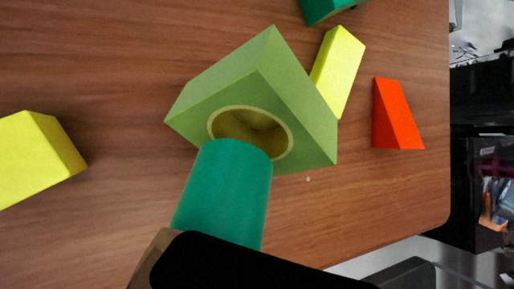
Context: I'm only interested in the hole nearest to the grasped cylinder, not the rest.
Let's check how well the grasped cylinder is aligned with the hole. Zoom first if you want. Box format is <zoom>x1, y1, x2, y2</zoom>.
<zoom>140, 50, 370, 280</zoom>
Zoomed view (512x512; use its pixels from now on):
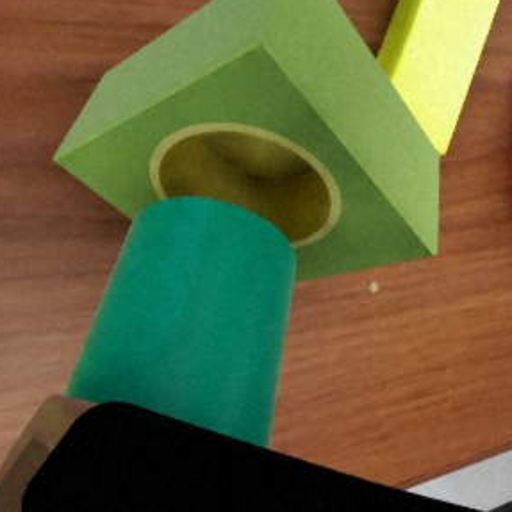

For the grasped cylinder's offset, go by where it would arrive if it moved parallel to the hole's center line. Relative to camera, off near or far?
Far

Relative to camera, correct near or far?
Near

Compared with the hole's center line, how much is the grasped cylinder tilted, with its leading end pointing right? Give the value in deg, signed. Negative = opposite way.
-2

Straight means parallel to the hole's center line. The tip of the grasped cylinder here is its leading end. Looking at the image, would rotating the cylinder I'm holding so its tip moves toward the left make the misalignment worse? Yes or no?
Yes

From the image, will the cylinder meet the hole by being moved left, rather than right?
No
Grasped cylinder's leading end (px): (214, 248)
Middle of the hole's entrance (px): (243, 195)
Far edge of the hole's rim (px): (228, 239)
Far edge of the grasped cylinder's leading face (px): (202, 285)
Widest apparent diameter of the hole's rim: 177 px
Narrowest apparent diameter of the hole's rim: 107 px
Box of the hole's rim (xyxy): [158, 131, 331, 245]
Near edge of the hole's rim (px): (262, 137)
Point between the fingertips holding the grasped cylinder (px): (141, 458)
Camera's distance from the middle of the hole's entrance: 9.2 cm
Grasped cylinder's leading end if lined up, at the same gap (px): (232, 231)
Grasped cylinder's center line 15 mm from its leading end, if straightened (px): (189, 324)
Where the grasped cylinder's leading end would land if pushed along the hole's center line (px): (225, 213)
